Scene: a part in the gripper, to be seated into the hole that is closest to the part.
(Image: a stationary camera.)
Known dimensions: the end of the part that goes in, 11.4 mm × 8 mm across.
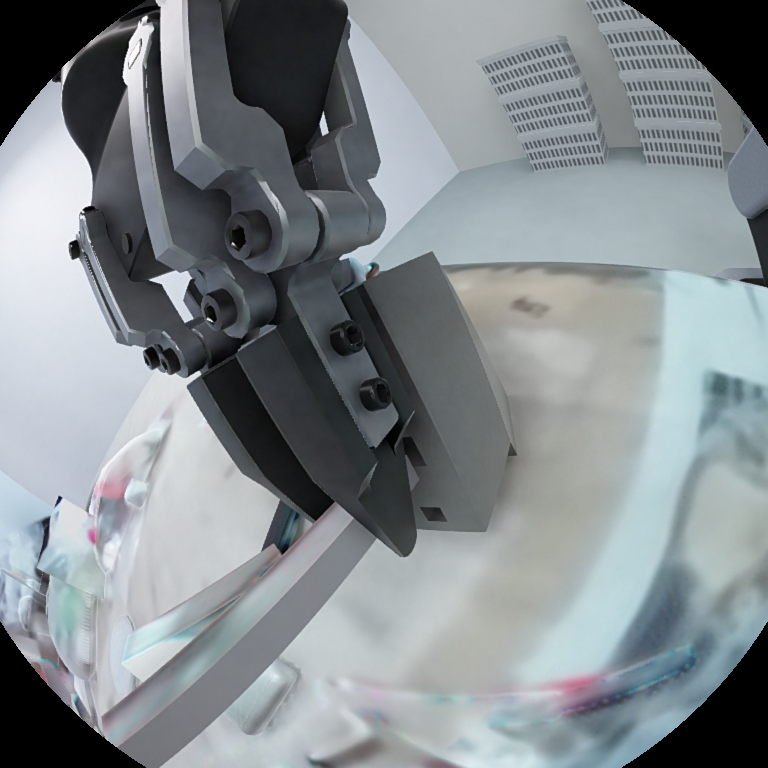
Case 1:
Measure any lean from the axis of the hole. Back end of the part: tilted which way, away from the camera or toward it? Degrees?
Toward the camera, 6°
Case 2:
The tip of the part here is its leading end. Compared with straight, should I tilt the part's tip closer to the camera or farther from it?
Closer to the camera.
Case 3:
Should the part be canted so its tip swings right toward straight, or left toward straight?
Left
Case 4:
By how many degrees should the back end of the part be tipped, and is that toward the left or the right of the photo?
5°, toward the right.
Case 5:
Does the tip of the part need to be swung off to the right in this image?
No.
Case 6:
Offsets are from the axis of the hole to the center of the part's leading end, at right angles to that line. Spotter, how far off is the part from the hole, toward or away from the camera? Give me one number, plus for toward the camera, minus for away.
-4 mm
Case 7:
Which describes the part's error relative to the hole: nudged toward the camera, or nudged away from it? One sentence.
It's nudged away from the camera.
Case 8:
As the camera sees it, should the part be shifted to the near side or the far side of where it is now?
the near side
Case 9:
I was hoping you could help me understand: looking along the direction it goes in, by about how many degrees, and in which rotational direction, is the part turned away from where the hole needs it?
4° counterclockwise
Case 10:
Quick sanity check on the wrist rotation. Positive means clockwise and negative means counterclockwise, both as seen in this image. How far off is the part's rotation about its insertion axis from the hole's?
-4°
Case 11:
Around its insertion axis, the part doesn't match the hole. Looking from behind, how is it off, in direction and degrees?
Counter-clockwise by 4°
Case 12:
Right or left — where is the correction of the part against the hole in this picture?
Left
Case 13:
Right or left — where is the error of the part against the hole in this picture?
Right
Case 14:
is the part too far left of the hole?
no
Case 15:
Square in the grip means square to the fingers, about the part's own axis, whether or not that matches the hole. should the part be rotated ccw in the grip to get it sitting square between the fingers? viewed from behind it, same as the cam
no
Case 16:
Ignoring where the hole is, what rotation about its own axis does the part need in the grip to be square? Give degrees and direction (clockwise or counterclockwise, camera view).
5° clockwise
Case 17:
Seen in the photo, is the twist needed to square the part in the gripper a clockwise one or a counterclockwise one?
It's a clockwise twist.
